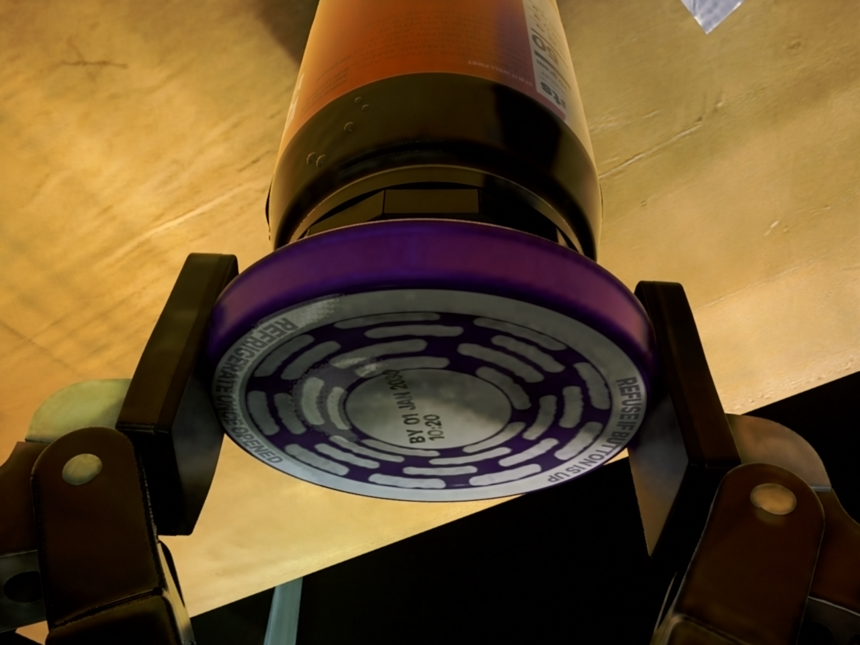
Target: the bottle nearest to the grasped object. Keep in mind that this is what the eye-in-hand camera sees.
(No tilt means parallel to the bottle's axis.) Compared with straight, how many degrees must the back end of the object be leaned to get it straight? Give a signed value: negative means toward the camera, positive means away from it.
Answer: -11.2°
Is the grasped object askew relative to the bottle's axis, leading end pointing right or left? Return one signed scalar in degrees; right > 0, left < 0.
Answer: 0.8
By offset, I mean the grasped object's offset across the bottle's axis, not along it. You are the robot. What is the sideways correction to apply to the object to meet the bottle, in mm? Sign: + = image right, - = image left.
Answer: +0.8 mm
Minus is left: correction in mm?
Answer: 0.8 mm
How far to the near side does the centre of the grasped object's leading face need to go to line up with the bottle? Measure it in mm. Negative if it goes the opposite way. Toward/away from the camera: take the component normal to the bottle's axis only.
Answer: -15.8
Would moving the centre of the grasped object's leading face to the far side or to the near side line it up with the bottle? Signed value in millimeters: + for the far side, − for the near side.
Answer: 15.8
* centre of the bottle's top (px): (434, 340)
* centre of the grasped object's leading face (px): (429, 364)
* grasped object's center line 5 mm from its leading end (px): (428, 392)
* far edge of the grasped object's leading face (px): (429, 458)
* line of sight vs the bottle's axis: 45.2°
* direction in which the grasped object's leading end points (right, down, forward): [0.02, -0.82, 0.57]
